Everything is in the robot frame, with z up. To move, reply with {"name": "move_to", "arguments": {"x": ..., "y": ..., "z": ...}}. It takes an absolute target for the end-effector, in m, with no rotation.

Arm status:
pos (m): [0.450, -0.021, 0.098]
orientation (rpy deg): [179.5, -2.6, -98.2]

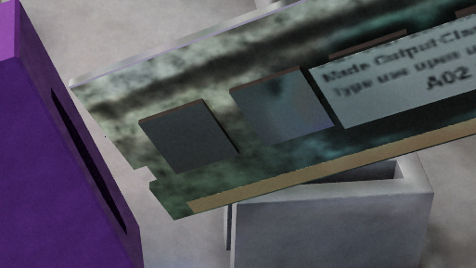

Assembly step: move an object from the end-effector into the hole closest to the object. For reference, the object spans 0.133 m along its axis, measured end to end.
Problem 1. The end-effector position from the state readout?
[0.450, -0.021, 0.098]
